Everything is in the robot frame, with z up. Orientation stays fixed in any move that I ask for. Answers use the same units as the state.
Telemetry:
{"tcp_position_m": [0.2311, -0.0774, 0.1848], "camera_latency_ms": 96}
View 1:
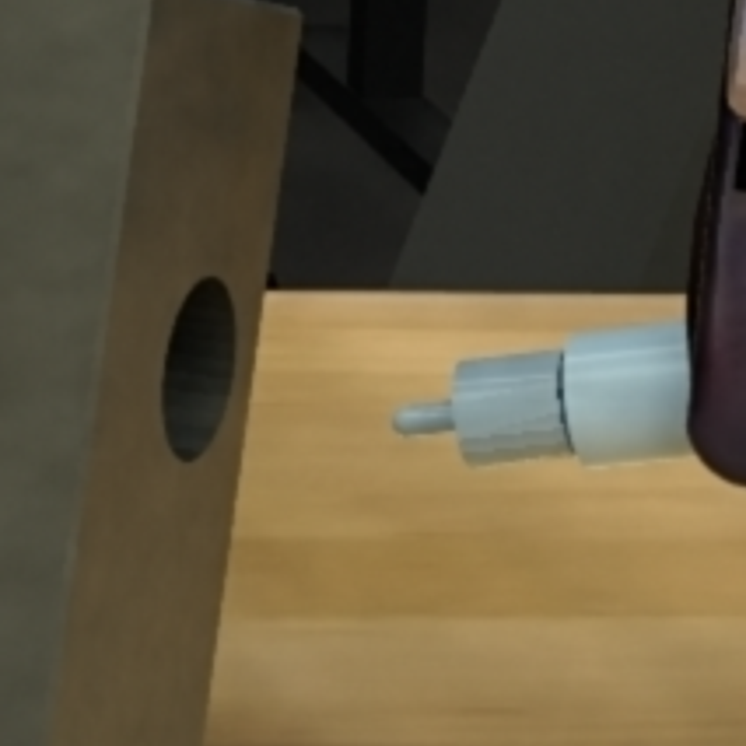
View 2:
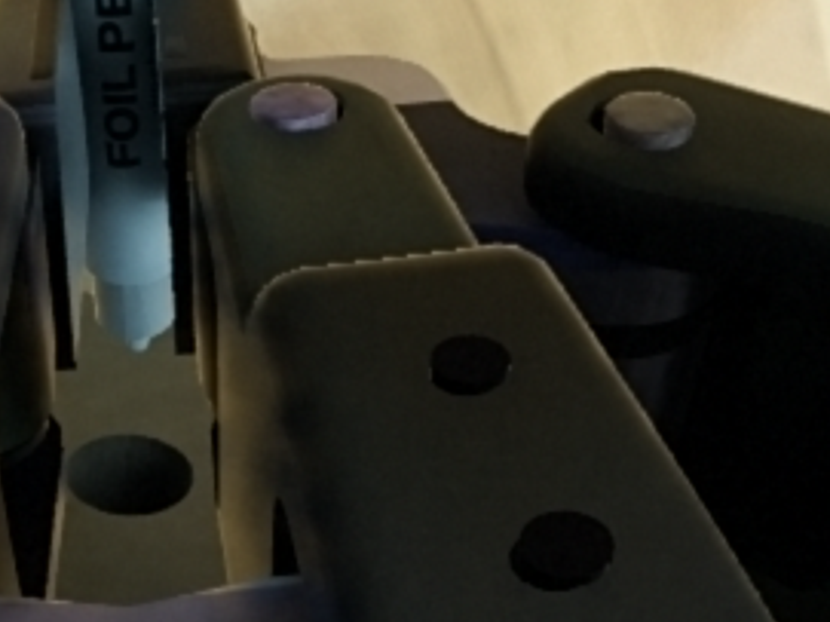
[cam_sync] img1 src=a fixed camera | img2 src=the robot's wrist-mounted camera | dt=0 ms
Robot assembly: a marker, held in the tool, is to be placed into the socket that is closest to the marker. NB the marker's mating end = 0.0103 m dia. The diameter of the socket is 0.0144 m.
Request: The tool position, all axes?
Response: [0.2311, -0.0774, 0.1848]
